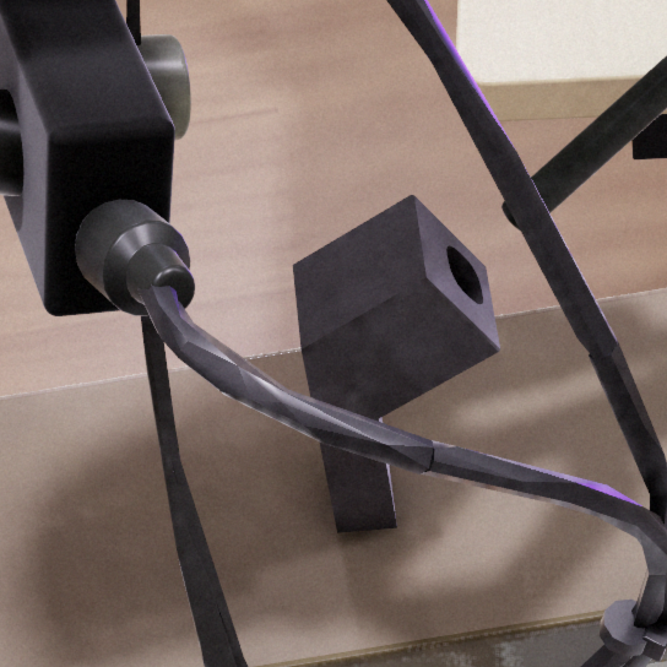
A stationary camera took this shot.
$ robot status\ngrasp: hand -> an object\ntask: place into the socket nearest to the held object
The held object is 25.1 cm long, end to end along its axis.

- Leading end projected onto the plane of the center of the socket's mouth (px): (455, 253)
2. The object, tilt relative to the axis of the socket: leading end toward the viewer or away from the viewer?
Toward
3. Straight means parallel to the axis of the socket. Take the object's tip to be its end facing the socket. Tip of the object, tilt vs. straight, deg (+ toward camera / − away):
9°
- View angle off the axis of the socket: 71°
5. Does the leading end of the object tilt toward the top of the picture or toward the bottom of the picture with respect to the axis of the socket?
Down
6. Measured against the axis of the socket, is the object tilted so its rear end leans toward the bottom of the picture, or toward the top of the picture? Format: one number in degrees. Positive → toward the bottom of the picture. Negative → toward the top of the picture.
-12
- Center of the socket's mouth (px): (465, 275)
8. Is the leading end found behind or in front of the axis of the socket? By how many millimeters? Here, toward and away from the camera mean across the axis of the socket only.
Behind, 1.6 mm
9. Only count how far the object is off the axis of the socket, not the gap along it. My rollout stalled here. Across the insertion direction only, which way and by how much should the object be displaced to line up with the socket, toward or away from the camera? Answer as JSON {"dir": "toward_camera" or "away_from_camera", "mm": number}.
{"dir": "toward_camera", "mm": 1.6}
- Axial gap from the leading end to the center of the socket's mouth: 14.4 mm
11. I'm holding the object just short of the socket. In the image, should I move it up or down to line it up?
down
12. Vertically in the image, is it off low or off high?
High
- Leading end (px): (511, 221)
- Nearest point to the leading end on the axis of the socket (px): (521, 242)
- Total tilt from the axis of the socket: 15°
